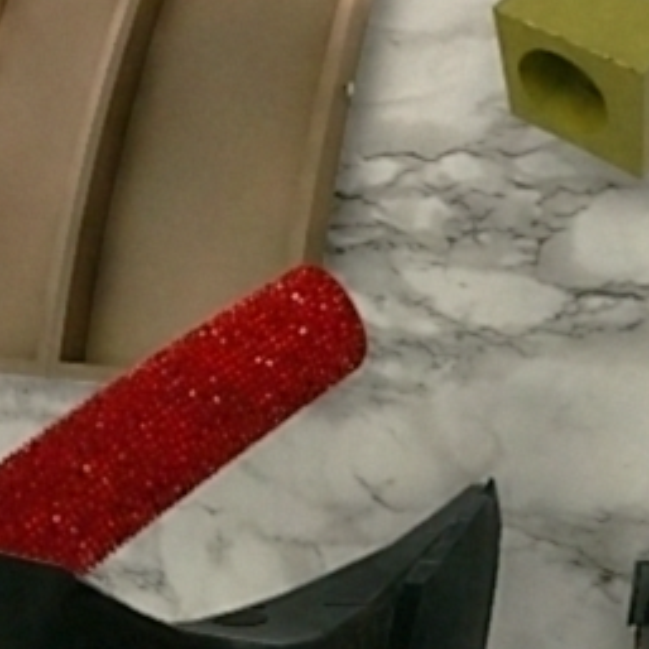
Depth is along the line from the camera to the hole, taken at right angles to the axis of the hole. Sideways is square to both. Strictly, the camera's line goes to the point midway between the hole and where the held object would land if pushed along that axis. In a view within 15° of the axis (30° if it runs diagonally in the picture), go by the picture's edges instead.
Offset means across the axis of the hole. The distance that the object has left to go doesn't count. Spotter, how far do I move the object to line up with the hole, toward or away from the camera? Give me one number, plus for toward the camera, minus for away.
+11.6 mm
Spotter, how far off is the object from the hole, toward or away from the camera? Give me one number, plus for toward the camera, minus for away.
-11.6 mm
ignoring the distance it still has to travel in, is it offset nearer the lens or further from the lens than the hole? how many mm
further from the lens, 11.6 mm
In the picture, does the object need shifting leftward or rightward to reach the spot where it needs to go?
It needs shifting rightward.
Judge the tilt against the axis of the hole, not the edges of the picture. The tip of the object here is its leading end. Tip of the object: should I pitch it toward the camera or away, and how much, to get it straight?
Toward, 18°
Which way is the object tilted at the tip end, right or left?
Right
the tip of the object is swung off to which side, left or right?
right
